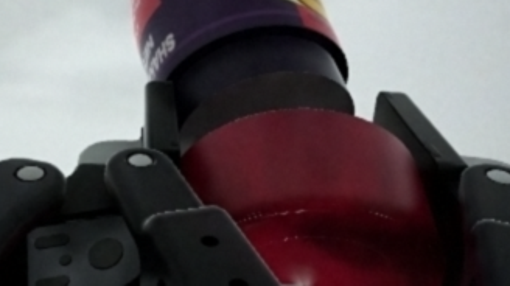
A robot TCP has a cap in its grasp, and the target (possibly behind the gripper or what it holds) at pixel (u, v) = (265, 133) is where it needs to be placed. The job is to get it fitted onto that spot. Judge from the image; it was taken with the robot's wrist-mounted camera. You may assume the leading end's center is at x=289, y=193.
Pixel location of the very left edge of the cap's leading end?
x=172, y=215

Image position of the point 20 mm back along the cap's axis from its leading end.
x=305, y=283

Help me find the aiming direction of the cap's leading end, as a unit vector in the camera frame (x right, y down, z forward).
[0.04, -0.61, 0.79]

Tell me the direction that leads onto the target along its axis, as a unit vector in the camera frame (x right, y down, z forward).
[-0.14, -0.67, 0.73]

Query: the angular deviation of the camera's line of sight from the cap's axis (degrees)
53.0 deg

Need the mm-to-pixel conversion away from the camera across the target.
2.5

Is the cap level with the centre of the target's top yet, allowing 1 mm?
no

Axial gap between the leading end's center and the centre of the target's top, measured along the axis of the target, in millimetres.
19.7 mm

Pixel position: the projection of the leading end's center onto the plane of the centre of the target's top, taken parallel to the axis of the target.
x=263, y=118

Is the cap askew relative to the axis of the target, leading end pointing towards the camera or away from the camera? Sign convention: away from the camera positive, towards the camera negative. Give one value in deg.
8.1

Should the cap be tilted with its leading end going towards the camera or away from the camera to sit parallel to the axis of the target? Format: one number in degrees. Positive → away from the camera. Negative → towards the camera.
-8.1

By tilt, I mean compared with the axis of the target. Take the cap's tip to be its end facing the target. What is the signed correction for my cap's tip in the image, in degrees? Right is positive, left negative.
-8.1°

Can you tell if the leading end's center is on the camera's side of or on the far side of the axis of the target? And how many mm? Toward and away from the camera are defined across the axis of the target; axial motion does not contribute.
camera's side, 5.9 mm

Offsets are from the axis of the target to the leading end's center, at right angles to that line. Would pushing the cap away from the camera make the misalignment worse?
No
